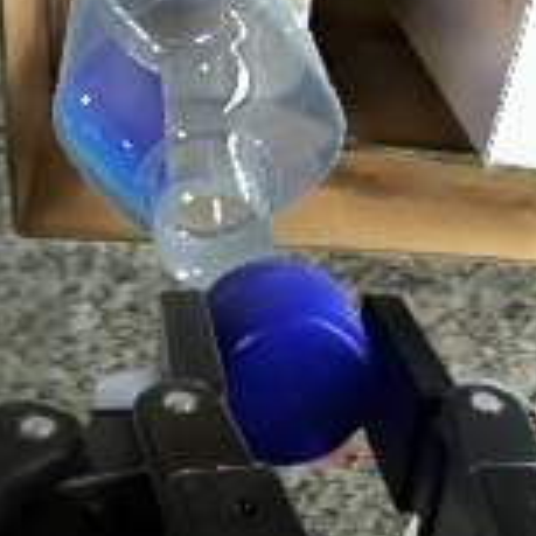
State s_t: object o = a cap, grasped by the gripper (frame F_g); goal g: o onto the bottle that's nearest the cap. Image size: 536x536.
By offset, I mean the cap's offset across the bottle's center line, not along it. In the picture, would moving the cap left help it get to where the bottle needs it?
Yes

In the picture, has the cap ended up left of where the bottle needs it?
No

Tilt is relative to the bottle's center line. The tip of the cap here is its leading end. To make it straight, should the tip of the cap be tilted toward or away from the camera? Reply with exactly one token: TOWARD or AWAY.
TOWARD

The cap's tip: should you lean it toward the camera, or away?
toward

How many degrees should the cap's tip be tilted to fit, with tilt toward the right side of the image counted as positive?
4.3°

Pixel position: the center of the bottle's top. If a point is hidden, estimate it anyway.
(214, 242)

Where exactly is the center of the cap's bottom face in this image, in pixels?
(271, 335)

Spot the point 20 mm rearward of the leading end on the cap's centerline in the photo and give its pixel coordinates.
(290, 391)

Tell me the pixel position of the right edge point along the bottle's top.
(275, 234)

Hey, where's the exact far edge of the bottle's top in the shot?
(221, 290)

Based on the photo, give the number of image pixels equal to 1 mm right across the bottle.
4.8

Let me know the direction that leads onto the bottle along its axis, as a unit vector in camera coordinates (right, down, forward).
[0.03, -0.71, 0.71]

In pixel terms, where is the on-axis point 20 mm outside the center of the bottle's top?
(220, 302)

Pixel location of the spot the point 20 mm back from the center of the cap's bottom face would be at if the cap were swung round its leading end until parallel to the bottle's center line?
(283, 413)

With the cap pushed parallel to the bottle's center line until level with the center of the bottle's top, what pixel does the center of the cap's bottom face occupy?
(255, 235)

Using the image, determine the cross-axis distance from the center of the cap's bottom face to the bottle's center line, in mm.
8.6 mm
